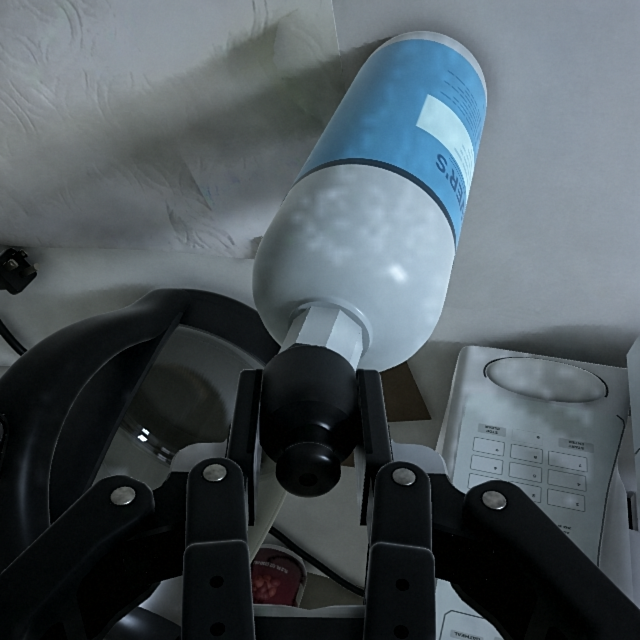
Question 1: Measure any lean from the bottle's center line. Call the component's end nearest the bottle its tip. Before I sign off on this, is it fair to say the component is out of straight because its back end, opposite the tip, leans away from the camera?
No
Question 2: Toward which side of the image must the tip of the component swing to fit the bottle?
Right
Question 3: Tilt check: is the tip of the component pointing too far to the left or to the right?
left
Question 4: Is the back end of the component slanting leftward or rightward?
It slants rightward.
